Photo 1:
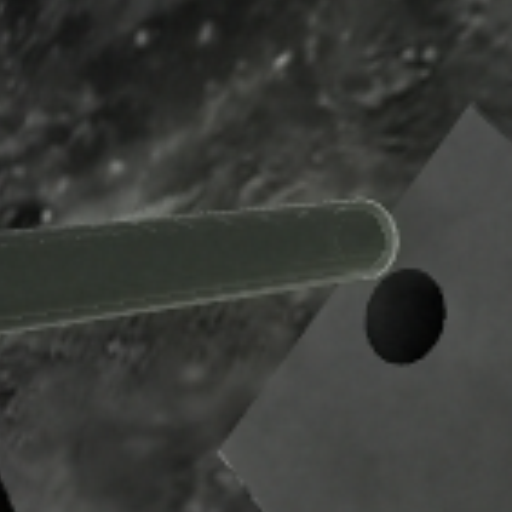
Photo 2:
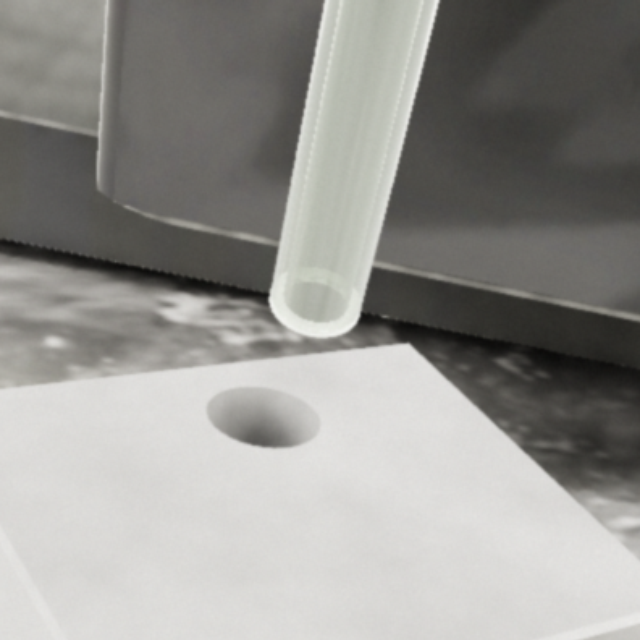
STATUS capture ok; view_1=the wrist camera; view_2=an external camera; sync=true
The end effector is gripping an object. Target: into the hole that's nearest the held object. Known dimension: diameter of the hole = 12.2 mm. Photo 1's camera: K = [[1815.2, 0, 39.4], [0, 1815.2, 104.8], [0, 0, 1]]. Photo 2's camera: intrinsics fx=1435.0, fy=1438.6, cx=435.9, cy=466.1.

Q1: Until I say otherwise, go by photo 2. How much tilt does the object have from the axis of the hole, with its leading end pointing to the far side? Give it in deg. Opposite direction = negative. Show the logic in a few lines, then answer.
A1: If it were straight, the object would be seen about 64° from end-on
It's seen about 47° from end-on
Its back end leans 64 - 47 = 17° to the near side, so its leading end points to the far side
=> +17
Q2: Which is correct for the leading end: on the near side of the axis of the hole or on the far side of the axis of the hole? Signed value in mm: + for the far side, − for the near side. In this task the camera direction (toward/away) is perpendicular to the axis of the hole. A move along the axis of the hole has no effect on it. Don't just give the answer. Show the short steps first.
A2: Photo 2: leading end at (314, 304), hole at (264, 416)
Photo 1: leading end at (362, 239), hole at (404, 316)
Let g be the gap along the axis, d the offset away from photo 2's camera, and s the offset to the right in photo 2
s ≈ 3.2 mm
In photo 2 it looks 12.7 mm out along the axis: 0.86 g + 0.51 d - 0.01 s = 12.7
In photo 1 it looks -7.6 mm across the axis (down is positive): -0.85 d - 0.53 s = -7.6
Solving: g = 10.7 mm, d = 6.9 mm
=> +6.9
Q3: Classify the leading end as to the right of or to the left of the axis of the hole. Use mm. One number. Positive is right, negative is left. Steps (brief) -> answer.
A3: Leading end at (314, 304), hole at (264, 416)
Gap along the axis ≈ 10.6 mm
Pushed straight in, it lands at (299, 390)
Its miss has a component of 30.1 px right
Scale that way ≈ 9.27 px/mm
Offset = 30.1 / 9.27 = 3.2 mm
=> +3.2
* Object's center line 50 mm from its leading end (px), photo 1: (105, 270)
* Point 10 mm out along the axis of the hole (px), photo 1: (355, 301)
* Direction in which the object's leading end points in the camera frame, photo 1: [0.66, -0.01, 0.75]
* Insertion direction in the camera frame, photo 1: [0.73, 0.25, 0.64]
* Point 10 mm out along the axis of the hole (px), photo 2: (278, 333)
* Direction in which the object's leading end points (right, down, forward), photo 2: [-0.22, 0.63, 0.74]
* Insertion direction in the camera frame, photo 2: [-0.21, 0.83, 0.52]
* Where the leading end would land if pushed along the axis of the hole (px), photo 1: (414, 256)
